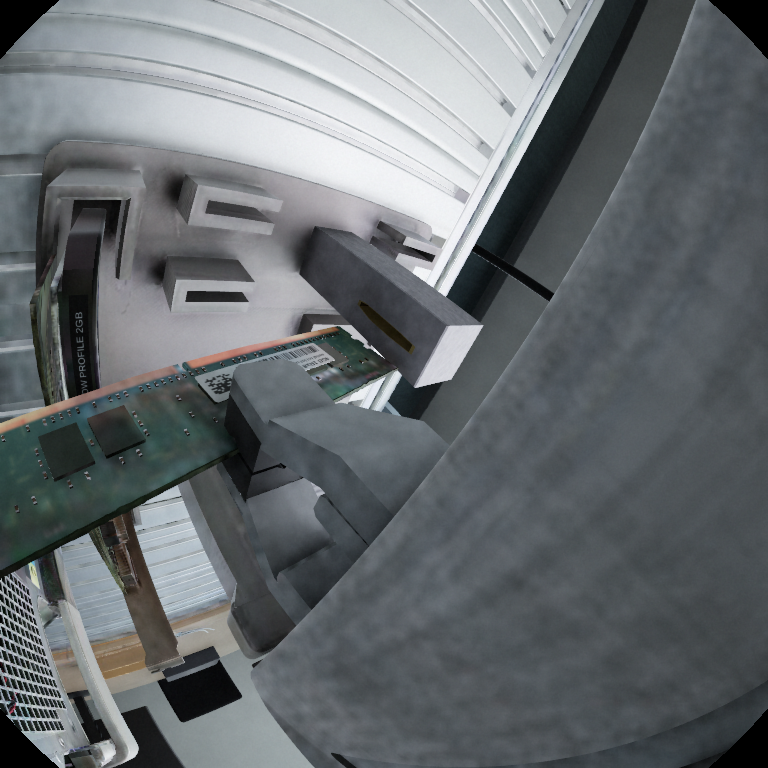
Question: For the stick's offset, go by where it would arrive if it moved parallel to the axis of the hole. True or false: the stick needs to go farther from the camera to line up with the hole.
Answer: False

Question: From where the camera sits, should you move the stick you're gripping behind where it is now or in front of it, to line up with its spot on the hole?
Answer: In front

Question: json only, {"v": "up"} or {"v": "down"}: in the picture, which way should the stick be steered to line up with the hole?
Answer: {"v": "up"}

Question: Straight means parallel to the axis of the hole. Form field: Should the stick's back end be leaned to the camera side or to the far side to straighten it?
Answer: The back end should be leaned 16° to the far side.

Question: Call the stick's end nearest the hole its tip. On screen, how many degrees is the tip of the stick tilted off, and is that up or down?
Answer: 6°, up
